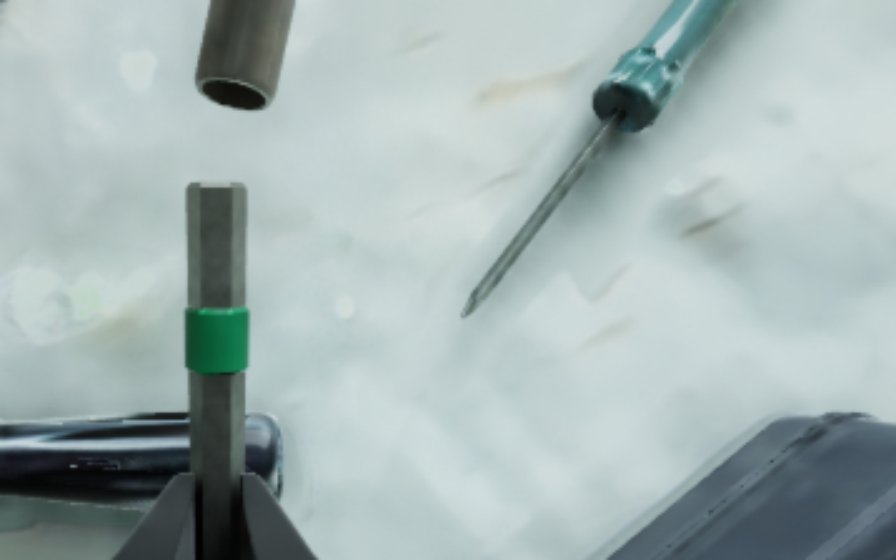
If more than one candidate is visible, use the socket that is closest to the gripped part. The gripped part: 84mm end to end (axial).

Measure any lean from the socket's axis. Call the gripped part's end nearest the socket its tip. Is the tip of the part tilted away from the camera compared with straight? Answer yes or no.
no
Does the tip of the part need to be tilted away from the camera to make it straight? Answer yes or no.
yes
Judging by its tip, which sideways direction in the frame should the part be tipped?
Right
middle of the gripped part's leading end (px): (216, 182)
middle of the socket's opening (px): (233, 95)
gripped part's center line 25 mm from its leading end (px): (216, 347)
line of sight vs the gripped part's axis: 87 degrees
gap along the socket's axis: 13.1 mm
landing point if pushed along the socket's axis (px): (234, 95)
